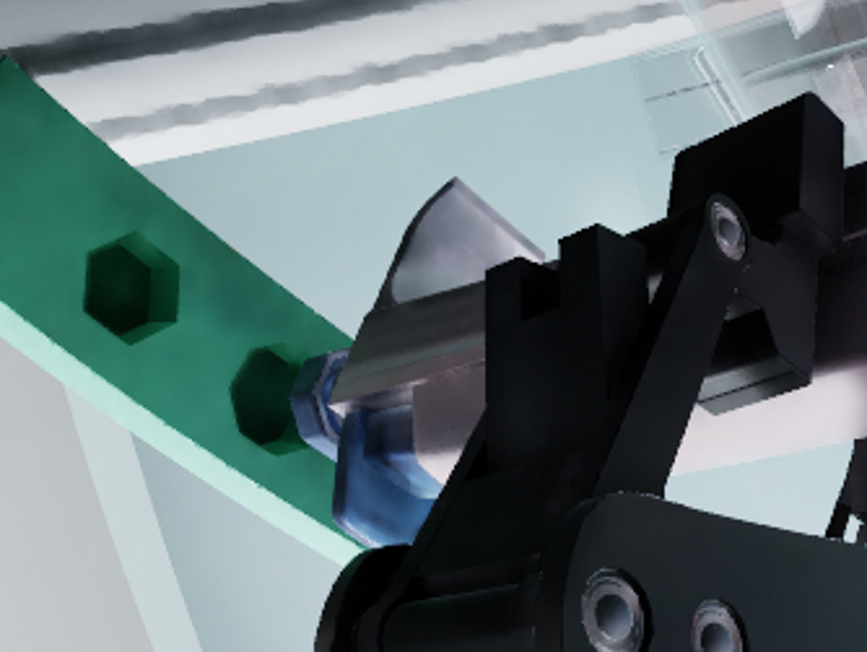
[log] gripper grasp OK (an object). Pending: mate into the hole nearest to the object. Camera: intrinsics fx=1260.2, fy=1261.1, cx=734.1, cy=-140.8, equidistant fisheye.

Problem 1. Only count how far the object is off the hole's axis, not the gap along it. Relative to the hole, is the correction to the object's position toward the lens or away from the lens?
Toward the lens
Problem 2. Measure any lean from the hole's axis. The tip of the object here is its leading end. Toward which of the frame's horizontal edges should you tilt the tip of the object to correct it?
Toward the top edge
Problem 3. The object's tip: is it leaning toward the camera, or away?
toward
